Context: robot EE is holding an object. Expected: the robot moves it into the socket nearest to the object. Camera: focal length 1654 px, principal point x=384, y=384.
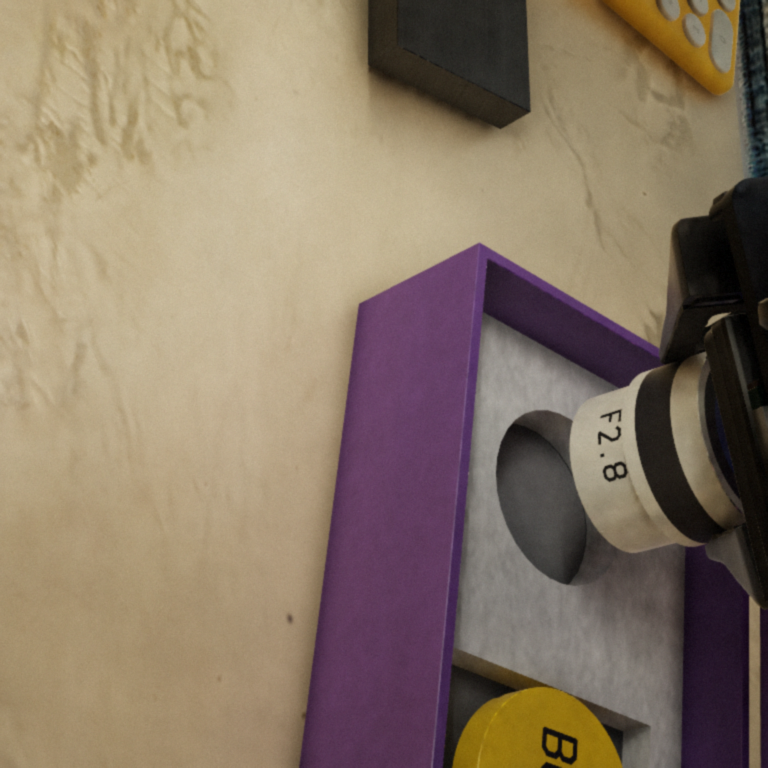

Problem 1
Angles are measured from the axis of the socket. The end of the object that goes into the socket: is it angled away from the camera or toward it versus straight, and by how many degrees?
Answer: Toward the camera, 7°
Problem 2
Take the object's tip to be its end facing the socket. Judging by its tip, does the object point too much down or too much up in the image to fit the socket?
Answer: up
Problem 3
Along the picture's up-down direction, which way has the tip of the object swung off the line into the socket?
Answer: Upward
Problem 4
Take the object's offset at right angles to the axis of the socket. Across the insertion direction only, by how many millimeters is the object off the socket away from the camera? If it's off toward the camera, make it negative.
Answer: -4.4 mm
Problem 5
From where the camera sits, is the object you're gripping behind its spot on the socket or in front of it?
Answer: In front
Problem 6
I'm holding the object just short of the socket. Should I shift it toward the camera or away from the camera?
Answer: I should shift it away from the camera.
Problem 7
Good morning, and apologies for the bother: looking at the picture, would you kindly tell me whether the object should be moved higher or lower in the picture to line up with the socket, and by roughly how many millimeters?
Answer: Lower, by 1.0 mm
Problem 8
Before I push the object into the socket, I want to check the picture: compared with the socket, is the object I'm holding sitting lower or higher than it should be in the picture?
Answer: higher
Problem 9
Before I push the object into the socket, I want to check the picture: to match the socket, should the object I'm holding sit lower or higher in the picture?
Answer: lower
